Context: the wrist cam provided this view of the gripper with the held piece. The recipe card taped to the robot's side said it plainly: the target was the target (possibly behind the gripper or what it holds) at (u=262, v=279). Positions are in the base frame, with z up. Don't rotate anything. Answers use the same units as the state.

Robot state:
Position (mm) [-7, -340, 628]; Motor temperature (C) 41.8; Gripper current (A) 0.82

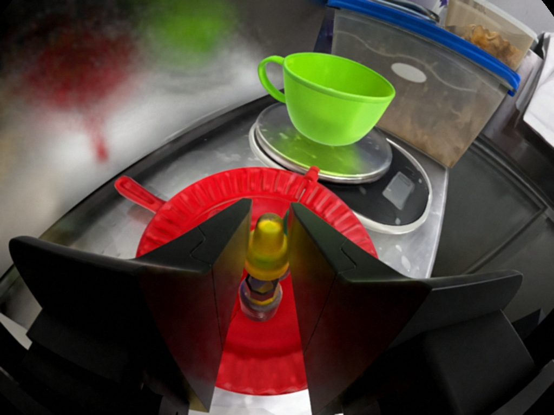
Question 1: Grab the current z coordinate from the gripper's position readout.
628
